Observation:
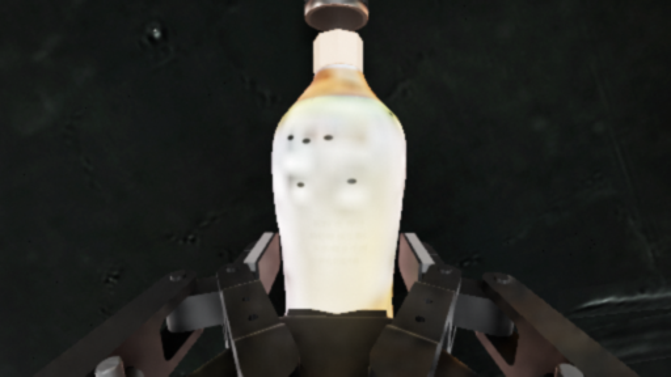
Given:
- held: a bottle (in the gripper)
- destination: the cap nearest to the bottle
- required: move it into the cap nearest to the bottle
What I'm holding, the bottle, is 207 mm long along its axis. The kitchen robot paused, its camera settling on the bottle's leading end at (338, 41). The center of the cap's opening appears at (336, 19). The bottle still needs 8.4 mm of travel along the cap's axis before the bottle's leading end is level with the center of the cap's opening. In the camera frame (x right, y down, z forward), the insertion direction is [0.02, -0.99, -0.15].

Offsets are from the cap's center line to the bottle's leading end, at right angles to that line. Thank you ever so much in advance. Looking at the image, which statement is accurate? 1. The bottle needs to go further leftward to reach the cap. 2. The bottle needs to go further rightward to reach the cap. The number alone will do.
1

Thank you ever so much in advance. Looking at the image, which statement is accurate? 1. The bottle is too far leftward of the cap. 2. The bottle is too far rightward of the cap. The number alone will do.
2

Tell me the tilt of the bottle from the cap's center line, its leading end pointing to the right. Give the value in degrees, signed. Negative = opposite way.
-1

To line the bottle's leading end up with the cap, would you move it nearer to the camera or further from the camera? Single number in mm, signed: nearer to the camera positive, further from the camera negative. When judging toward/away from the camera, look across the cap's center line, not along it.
5
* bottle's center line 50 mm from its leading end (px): (338, 140)
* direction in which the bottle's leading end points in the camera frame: [0.00, -1.00, -0.06]

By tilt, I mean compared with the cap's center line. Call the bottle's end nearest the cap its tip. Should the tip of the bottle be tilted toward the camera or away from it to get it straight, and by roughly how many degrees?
Toward the camera, 5°

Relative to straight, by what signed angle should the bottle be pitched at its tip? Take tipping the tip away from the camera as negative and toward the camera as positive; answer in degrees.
+5°
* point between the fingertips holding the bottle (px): (339, 249)
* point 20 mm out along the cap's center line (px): (335, 62)
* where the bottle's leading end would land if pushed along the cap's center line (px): (338, 24)
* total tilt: 6°
